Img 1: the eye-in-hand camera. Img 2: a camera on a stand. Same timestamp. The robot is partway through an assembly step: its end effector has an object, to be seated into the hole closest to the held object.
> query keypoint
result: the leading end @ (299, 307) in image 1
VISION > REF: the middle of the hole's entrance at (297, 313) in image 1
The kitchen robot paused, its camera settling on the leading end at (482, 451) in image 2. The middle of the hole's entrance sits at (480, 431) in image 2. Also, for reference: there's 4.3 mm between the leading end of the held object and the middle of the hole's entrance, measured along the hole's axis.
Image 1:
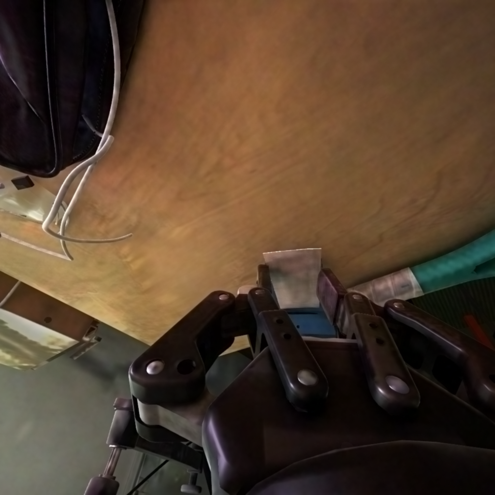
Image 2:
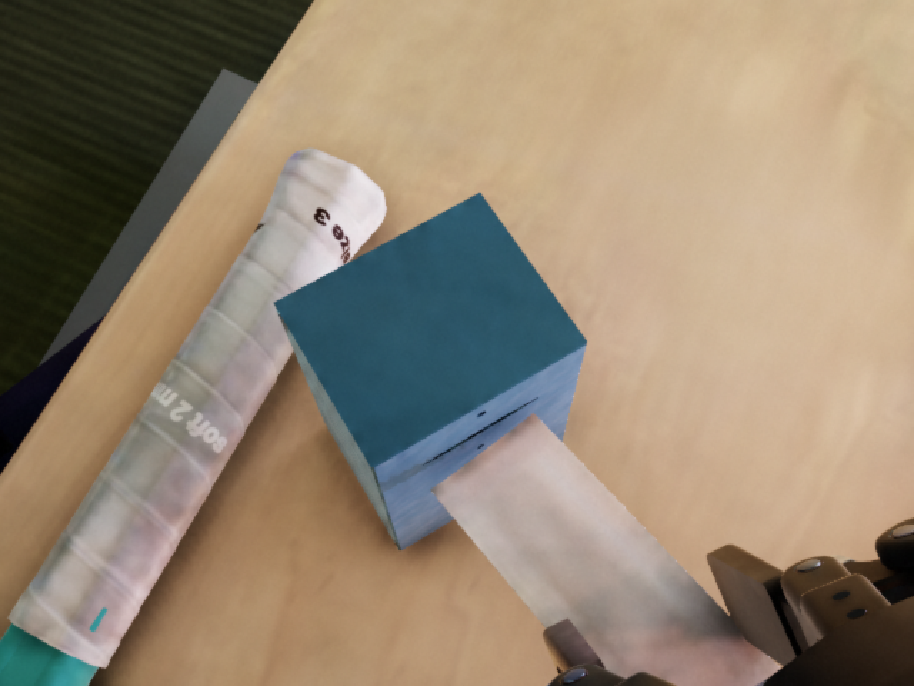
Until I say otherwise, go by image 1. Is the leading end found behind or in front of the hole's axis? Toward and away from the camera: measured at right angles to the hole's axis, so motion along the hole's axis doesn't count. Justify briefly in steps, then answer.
Image 1: leading end at (299, 307), hole at (297, 313)
Image 2: leading end at (482, 451), hole at (480, 431)
Let g be the gap along the axis, d the offset away from image 1's camera, and s the offset to the right in image 1
s ≈ 1.6 mm
In image 1 it looks 5.1 mm out along the axis: 0.55 g + 0.84 d - 0.01 s = 5.1
In image 2 it looks 4.9 mm out along the axis: 0.96 g + 0.25 d - 0.08 s = 4.9
Solving: g = 4.4 mm, d = 3.2 mm
Answer: behind
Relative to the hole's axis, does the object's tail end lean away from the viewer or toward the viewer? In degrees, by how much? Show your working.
If it were straight, the object would be seen about 35° from end-on
It's seen about 21° from end-on
Its tail end leans 35 - 21 = 14° toward the viewer, so its leading end points away from the viewer
Answer: toward, 14°
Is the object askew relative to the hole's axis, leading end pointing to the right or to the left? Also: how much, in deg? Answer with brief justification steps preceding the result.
Leading end at (299, 307)
50 mm back along its center line: (296, 283)
If it were straight, that would be at (302, 271)
The difference has a component of 5.3 px to the left
At about 1.31 px/mm, that's 5.3 / 1.31 = 4.0 mm
Its tail end leans asin(4.0 / 50) = 5° that way, so its leading end points to the right
Answer: right, 5°
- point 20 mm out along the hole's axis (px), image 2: (520, 492)
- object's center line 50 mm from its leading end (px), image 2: (605, 587)
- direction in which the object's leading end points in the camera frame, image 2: [-0.59, -0.62, 0.52]
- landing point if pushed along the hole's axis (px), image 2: (474, 438)
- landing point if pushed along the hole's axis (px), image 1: (299, 310)
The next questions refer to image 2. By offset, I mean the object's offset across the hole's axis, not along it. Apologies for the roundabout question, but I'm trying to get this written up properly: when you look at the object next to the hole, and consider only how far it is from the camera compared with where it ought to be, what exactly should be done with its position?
Move it closer to the camera
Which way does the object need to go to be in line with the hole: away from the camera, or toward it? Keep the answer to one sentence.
It needs to go toward the camera.
